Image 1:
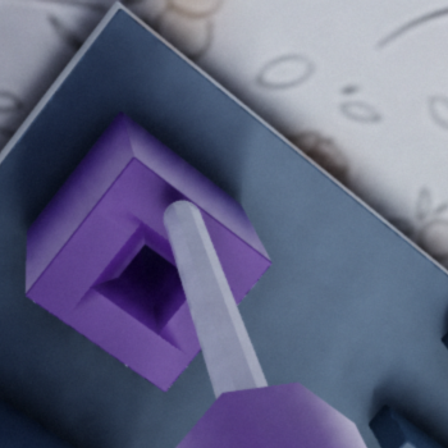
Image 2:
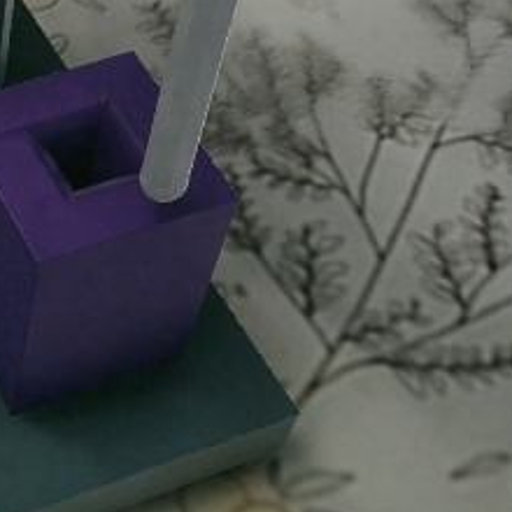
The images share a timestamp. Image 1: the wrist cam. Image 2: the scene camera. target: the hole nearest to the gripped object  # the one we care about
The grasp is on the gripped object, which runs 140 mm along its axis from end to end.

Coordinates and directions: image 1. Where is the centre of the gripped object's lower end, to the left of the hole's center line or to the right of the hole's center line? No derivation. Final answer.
right

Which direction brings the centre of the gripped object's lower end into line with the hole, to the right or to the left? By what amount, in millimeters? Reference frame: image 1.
left, 7 mm

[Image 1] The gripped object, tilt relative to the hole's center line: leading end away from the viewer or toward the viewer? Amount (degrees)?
toward, 1°

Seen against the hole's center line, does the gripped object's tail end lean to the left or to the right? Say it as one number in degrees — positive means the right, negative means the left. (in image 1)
0

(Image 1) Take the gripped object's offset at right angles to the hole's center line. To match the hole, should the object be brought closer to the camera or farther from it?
Farther

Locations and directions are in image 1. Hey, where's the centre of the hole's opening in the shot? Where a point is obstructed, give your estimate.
(150, 279)

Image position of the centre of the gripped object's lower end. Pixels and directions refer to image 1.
(180, 214)

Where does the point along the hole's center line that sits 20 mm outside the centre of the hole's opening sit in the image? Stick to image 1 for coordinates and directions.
(161, 322)

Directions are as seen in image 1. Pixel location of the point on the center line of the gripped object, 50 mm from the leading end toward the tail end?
(221, 334)

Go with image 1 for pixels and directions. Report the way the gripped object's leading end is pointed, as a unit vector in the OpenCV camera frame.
[-0.19, -0.39, 0.90]

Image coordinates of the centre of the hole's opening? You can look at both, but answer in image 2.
(89, 149)

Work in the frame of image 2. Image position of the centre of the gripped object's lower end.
(160, 193)

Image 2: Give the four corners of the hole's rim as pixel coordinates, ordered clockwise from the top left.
(26, 129), (108, 104), (153, 169), (67, 196)

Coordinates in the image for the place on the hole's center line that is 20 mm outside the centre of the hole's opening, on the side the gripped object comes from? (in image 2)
(113, 28)

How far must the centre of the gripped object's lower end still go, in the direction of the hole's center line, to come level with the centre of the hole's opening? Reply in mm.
3 mm

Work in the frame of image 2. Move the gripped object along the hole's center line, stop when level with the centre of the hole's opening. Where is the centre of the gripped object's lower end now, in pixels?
(156, 207)

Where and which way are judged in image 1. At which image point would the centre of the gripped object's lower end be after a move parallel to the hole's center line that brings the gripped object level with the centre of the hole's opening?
(179, 209)
